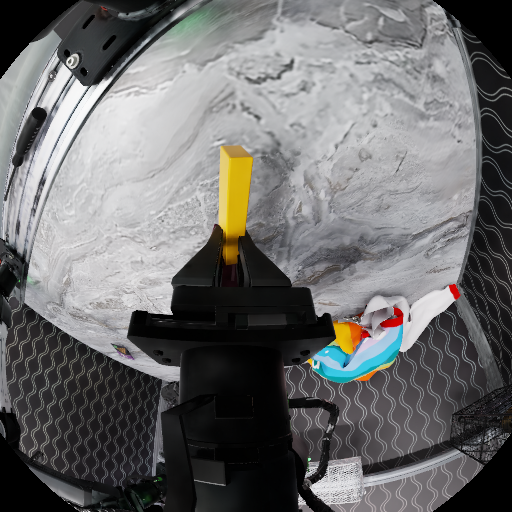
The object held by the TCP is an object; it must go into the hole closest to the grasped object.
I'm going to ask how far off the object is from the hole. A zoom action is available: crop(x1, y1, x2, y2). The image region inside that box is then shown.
crop(160, 140, 370, 350)
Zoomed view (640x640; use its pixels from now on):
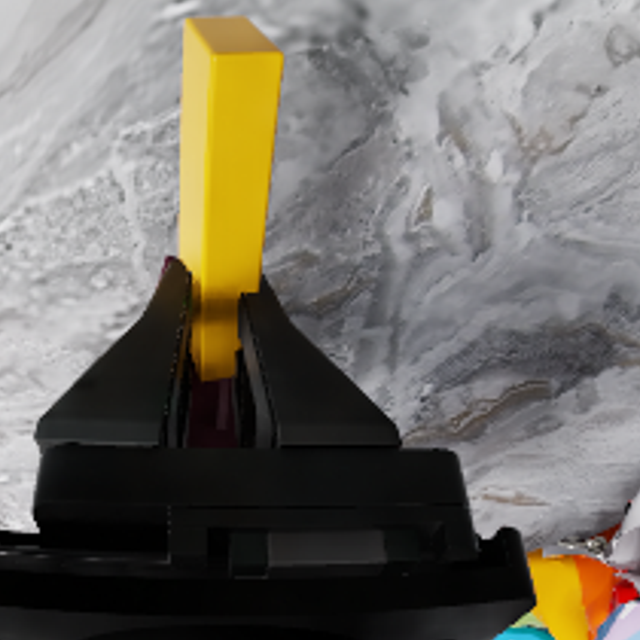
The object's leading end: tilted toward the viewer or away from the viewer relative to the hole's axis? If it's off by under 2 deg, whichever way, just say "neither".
away
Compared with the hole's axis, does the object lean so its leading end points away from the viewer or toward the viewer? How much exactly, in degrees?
away, 4 deg
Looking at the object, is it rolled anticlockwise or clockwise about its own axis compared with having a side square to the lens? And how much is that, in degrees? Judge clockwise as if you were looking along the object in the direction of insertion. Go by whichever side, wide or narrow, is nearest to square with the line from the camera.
anticlockwise, 16 deg
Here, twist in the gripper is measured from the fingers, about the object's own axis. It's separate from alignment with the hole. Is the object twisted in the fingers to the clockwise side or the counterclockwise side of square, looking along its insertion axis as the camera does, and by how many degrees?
the counterclockwise side, 15 degrees
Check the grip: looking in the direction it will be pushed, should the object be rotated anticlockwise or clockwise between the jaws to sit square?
It should be rotated clockwise between the jaws.
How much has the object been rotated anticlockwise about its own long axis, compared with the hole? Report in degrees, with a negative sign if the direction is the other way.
18
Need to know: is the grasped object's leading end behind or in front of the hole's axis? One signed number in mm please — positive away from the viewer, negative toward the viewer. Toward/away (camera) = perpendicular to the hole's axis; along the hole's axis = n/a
1
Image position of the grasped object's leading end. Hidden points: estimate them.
[213, 344]
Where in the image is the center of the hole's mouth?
[198, 380]
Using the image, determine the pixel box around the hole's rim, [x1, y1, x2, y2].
[159, 335, 231, 430]
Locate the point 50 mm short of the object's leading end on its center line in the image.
[221, 190]
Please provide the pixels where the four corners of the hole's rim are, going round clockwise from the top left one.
[173, 335], [231, 351], [225, 430], [159, 414]
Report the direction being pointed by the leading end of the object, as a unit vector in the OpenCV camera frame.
[-0.11, 0.71, 0.70]
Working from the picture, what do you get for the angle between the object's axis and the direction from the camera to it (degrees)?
46 deg
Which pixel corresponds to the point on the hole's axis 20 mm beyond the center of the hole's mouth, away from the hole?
[217, 334]
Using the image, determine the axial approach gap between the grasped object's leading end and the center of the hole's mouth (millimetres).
15 mm
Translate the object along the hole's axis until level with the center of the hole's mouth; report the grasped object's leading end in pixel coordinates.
[199, 379]
